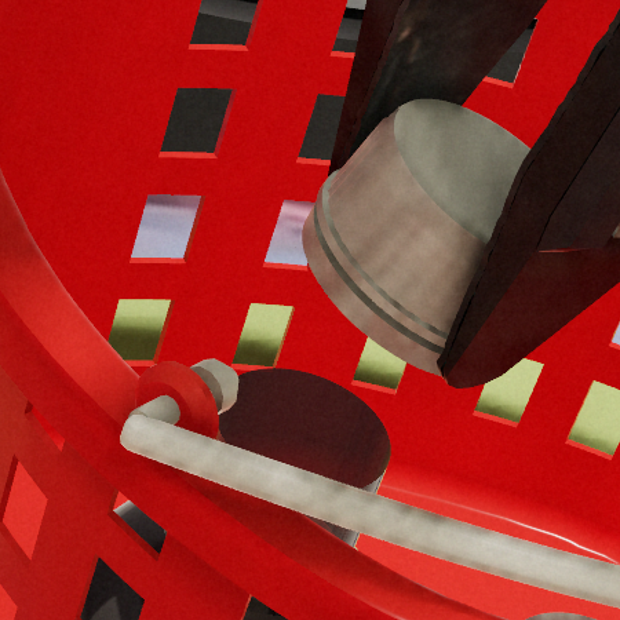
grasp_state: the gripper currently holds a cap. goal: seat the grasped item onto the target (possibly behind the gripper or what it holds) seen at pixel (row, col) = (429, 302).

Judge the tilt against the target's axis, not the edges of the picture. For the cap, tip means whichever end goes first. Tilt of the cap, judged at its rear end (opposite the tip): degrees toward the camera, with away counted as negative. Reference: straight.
-7°
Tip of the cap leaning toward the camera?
Yes
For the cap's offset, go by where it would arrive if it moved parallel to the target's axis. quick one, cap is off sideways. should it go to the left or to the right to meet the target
to the left
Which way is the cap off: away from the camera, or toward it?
away
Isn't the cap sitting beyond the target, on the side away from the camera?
Yes
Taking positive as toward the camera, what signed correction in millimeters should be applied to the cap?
+7.0 mm
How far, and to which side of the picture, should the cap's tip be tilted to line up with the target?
16° to the right
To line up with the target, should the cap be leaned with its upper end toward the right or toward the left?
Its upper end should be leaned toward the left.
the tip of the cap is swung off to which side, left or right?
left
